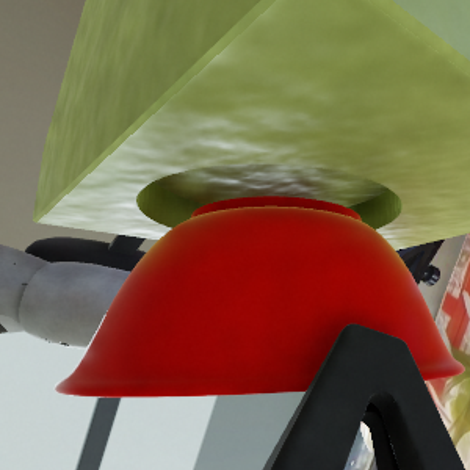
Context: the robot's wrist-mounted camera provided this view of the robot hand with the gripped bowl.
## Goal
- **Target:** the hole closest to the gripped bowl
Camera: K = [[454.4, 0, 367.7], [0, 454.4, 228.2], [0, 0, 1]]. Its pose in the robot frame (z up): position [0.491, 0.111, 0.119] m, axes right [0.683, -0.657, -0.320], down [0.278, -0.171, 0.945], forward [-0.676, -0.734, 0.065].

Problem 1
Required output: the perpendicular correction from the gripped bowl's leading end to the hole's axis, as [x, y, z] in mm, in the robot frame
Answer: [4.2, 4.7, -2.2]
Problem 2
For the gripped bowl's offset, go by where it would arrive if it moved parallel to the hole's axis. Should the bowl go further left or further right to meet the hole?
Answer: left
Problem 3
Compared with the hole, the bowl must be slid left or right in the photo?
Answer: Left
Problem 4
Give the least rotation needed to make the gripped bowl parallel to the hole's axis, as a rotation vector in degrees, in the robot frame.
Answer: [0, 1, 0]
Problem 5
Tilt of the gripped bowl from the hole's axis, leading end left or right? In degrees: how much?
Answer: 0°
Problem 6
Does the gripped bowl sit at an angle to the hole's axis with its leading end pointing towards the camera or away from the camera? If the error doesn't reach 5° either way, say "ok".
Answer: ok
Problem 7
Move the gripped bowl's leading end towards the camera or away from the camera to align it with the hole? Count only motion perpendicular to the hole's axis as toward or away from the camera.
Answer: Towards
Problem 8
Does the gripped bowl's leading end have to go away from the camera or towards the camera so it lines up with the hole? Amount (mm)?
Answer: Towards, 6.7 mm
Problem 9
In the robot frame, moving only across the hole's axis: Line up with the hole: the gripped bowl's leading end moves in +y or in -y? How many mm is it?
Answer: +y, 4.7 mm
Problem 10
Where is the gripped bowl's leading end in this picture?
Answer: (279, 222)
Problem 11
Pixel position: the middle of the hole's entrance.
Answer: (276, 214)
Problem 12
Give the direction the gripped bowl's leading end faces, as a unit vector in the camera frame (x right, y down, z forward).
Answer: [-0.03, -0.97, 0.25]
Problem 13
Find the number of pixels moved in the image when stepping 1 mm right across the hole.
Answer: 3.2
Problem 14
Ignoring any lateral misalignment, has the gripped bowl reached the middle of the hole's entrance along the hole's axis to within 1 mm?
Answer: Yes
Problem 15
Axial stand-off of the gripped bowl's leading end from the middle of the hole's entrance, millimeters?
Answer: 0.9 mm
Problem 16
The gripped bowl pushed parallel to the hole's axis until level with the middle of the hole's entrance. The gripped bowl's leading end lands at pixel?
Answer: (279, 220)
